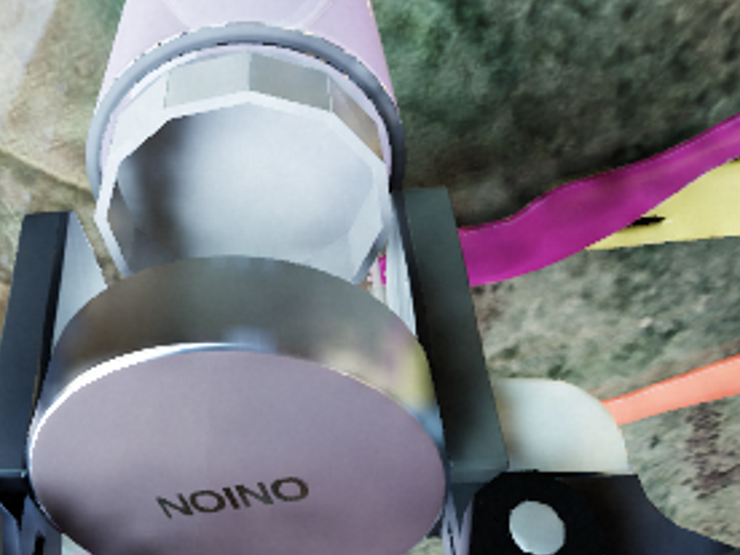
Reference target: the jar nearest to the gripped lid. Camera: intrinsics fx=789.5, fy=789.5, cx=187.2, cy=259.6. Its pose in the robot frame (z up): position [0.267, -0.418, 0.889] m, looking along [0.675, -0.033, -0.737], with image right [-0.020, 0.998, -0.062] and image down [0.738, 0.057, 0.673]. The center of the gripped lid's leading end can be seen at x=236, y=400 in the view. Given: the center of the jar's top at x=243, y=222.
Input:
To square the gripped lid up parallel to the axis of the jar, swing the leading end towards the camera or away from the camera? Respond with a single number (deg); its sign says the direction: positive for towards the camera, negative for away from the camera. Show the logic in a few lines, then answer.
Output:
If it were straight, the gripped lid would be seen about 52° from end-on
It's seen about 50° from end-on
Its back end leans 52 - 50 = 2° towards the camera, so its leading end points away from the camera
Answer: 2
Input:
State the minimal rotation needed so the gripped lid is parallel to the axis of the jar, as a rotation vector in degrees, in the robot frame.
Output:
[-1, 3, 0]
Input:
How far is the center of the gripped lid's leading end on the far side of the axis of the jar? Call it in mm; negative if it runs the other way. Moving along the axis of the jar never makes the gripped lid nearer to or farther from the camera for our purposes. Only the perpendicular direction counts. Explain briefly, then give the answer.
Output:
Leading end at x=236, y=400, jar at x=243, y=222
Gap along the axis ≈ 20.7 mm
Pushed straight on, it lands at x=239, y=276
Its miss has a component of 53.6 px away from the camera
Scale that way ≈ 5.74 px/mm
Offset = 53.6 / 5.74 = 9.3 mm
Answer: 9.3
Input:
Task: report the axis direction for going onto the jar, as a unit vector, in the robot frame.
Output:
[0.00, 0.00, -1.00]
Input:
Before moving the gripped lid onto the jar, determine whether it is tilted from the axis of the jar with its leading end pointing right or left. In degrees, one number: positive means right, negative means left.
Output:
1
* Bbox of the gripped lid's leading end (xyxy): [50, 253, 430, 508]
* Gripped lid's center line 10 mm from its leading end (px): x=233, y=473
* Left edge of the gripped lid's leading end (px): x=51, y=392
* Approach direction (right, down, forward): [0.06, -0.67, 0.74]
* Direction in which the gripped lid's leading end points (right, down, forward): [0.08, -0.64, 0.77]
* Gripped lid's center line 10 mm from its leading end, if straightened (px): x=235, y=476
